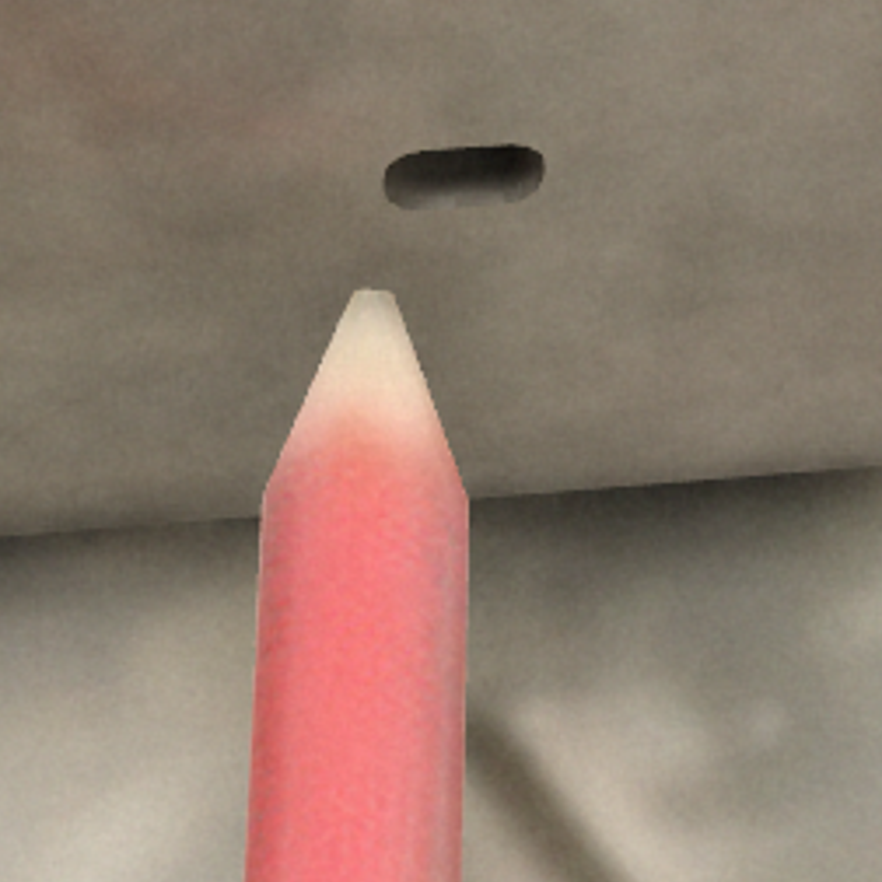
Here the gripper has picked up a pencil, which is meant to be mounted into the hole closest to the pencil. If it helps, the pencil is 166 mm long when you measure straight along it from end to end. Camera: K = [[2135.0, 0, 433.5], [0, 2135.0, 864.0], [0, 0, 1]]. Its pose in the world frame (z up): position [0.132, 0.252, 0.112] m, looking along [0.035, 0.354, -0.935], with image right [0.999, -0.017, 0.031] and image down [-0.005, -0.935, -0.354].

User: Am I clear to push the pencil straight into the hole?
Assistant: Not yet. Swing the pencil's tail end 8° right, pivoting on its leading end. Shift the pencil 6.9 mm right. Then slide it straight in.
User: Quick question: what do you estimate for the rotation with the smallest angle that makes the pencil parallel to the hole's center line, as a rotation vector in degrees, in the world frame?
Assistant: [-3, 0, 7]
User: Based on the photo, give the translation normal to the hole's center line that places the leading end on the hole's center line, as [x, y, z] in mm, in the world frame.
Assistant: [6.9, 0.7, 0.3]
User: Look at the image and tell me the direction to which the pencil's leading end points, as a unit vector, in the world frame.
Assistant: [0.03, 1.00, 0.05]
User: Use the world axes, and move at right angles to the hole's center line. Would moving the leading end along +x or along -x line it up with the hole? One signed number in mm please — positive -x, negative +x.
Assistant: -6.9
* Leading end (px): (372, 295)
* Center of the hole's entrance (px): (464, 178)
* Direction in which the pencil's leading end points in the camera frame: [0.02, -0.95, 0.31]
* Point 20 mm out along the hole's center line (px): (501, 439)
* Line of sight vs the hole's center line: 52°
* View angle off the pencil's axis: 57°
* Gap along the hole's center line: 8.4 mm
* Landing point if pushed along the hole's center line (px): (360, 188)
